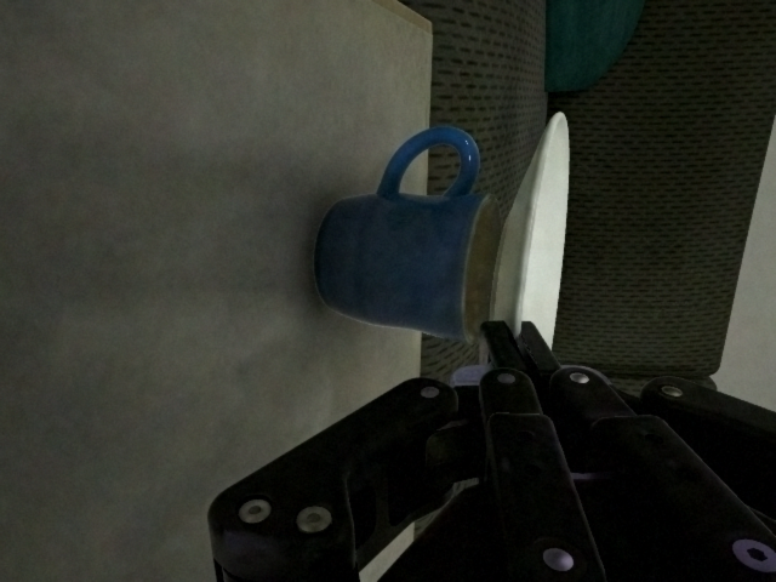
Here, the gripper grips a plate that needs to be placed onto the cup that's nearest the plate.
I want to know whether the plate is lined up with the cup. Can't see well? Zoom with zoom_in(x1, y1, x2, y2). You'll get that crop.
zoom_in(340, 130, 630, 420)
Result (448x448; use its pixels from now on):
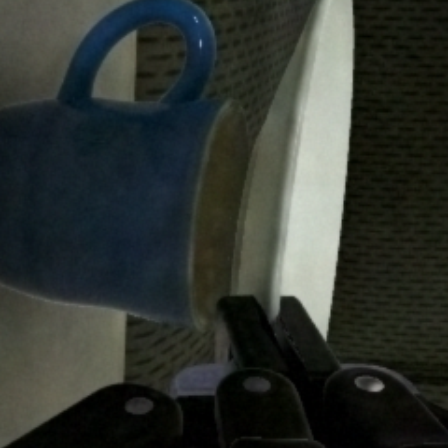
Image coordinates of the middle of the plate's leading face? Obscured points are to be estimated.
(257, 246)
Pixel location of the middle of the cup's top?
(224, 216)
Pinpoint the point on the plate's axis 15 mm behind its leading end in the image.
(314, 253)
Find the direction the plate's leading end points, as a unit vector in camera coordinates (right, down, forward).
[-0.92, -0.11, 0.37]
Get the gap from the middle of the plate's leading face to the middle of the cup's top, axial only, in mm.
9.0 mm
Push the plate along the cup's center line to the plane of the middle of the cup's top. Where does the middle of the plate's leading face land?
(225, 242)
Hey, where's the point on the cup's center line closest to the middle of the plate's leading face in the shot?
(257, 220)
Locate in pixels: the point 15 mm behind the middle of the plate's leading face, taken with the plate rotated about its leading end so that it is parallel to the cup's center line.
(314, 253)
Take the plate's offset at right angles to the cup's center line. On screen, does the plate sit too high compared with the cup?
No
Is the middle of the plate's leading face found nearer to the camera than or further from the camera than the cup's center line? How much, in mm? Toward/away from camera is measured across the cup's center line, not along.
Unclear from this view: probably between 3.0 mm nearer and 7.0 mm further. A closer look or another angle would help.
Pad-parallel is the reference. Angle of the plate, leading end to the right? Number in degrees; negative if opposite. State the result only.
-69
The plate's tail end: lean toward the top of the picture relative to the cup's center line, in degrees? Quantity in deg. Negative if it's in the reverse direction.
0
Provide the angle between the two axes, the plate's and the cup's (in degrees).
0 deg
